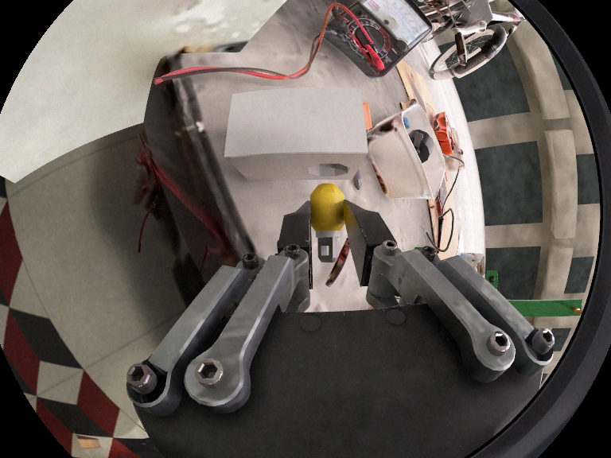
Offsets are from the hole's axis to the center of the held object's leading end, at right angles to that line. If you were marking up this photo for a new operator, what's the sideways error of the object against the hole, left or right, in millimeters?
Left, 1.6 mm
